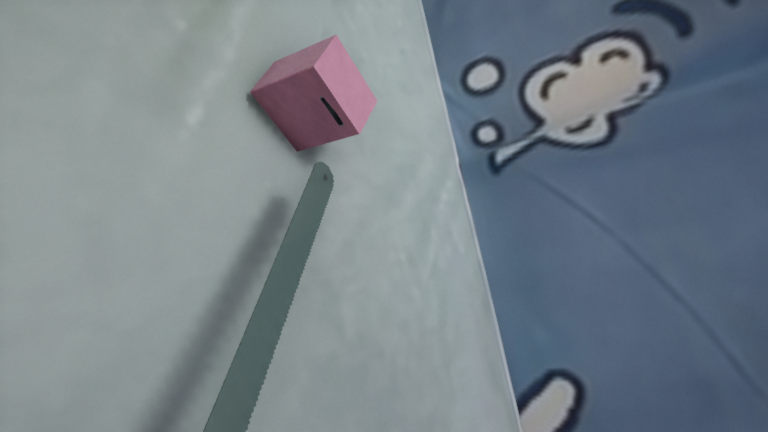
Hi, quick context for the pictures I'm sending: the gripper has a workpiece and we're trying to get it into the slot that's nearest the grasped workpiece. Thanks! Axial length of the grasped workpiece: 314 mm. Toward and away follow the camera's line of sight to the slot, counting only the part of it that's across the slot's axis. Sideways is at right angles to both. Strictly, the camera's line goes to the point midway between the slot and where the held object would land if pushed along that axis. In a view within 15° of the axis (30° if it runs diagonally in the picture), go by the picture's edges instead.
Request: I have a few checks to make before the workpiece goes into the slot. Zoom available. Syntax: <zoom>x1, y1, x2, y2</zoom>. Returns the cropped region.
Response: <zoom>240, 30, 460, 250</zoom>
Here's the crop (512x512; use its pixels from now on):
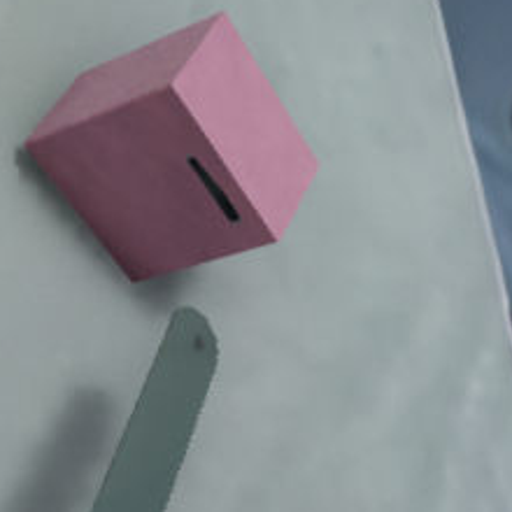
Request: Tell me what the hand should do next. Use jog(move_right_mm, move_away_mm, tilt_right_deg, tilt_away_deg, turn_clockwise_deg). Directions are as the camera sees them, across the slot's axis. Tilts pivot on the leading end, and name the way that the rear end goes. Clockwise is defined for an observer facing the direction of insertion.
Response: jog(-9.0, -6.2, -5, 7, 0)
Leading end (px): (204, 318)
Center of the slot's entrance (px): (215, 189)
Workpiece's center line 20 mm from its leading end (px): (171, 404)
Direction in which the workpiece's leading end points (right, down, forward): [0.17, -0.70, 0.69]
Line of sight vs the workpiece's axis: 42.9°
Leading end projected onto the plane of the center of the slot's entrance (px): (248, 240)
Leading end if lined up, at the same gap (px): (167, 267)
